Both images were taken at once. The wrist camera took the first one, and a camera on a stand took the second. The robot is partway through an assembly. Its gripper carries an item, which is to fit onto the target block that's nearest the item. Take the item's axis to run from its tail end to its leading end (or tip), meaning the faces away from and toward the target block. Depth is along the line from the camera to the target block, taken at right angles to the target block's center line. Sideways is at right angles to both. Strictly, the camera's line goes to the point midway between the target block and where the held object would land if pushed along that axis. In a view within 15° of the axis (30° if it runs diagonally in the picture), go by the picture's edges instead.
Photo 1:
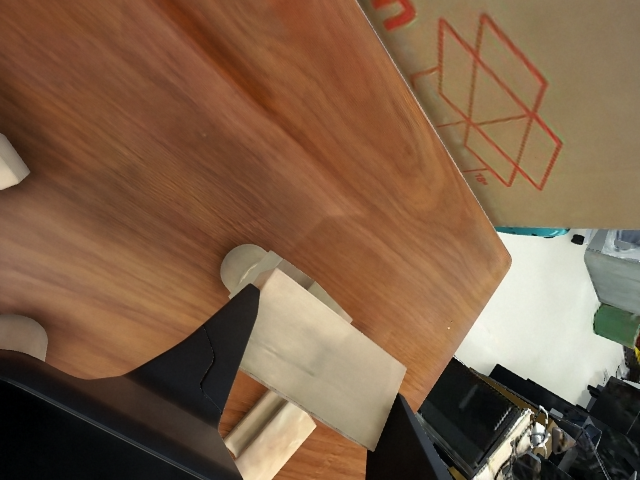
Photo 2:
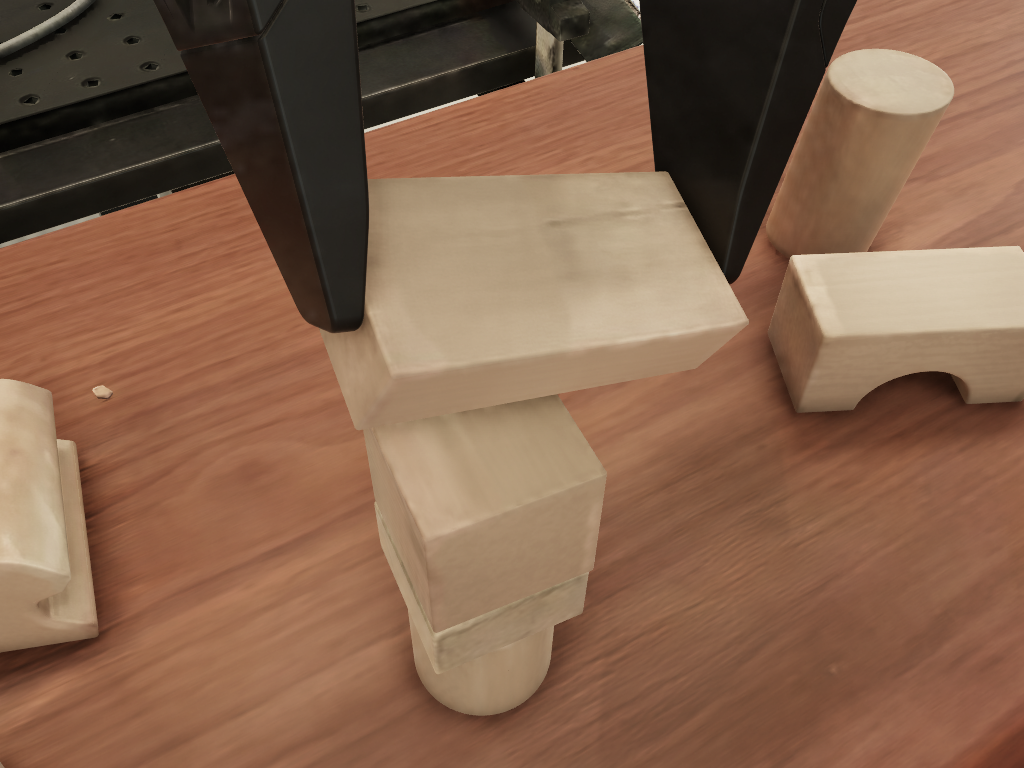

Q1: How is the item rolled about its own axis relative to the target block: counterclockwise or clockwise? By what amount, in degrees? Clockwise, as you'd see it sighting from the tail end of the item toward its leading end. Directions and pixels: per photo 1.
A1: 1° counterclockwise
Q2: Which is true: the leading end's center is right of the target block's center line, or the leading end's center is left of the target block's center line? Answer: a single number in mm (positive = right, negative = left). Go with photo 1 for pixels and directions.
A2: -8
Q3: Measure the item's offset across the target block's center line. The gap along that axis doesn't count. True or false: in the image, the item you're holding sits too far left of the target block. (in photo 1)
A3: True
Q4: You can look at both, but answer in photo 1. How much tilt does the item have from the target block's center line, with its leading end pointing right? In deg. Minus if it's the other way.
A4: -16
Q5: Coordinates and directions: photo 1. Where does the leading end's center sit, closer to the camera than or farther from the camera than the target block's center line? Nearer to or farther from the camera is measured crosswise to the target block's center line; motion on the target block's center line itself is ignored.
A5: closer
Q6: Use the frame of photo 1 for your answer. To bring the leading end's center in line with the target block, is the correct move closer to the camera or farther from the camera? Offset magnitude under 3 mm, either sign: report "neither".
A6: farther
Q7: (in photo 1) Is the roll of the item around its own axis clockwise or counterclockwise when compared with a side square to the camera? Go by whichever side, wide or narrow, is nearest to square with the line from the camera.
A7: clockwise
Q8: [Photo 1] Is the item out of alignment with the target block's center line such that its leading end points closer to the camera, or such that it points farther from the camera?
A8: farther
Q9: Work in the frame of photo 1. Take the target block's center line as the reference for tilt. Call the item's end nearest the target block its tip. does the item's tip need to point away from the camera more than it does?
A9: no
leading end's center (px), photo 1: (305, 357)
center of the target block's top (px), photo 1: (311, 330)
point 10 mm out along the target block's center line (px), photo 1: (324, 342)
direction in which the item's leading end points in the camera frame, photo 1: [-0.49, 0.18, 0.85]
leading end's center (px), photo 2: (508, 312)
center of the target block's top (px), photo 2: (479, 432)
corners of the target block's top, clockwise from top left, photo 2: (354, 397), (525, 339), (613, 469), (425, 543)
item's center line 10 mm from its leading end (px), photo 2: (538, 274)
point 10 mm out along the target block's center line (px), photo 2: (479, 389)
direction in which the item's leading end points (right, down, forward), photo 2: [-0.43, 0.48, 0.76]
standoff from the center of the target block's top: 15 mm
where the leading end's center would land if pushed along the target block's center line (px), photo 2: (507, 381)
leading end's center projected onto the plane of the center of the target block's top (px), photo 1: (285, 335)
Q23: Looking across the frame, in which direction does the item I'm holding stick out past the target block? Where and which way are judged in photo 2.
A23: To the right.
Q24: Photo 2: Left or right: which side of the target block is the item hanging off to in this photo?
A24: right
